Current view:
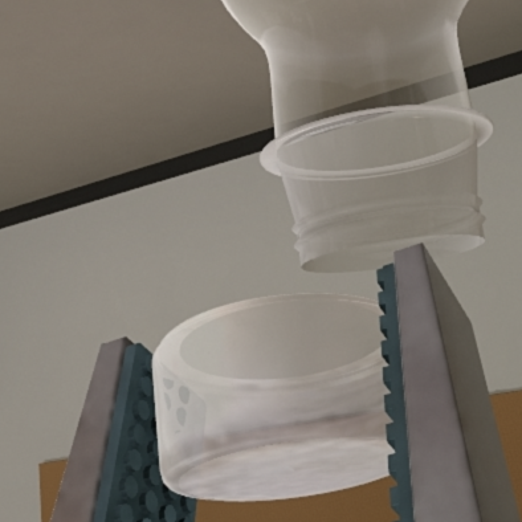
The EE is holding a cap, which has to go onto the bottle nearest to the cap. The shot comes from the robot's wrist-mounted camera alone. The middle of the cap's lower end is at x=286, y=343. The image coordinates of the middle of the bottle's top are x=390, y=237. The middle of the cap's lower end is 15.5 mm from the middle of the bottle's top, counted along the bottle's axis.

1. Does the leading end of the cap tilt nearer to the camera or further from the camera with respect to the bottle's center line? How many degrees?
Further, 17 deg
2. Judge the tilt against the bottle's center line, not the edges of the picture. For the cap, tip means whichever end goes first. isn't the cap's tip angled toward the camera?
no
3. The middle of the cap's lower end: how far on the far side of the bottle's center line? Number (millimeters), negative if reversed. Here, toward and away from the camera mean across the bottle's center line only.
-4
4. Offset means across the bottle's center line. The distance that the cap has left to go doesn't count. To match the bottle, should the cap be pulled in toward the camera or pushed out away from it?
Pushed out
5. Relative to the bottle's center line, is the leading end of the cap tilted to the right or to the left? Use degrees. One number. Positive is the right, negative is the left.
+1
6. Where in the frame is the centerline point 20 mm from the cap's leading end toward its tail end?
x=296, y=470
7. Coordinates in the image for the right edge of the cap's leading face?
x=415, y=326
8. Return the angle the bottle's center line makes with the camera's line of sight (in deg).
80 deg
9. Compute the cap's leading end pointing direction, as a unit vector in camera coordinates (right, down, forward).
[-0.14, -0.83, 0.53]
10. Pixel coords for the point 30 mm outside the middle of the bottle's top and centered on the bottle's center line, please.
x=418, y=416
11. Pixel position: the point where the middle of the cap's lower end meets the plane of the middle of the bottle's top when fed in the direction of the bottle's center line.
x=275, y=250
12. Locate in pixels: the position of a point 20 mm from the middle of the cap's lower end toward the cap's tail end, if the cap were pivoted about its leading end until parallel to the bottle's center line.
x=302, y=472
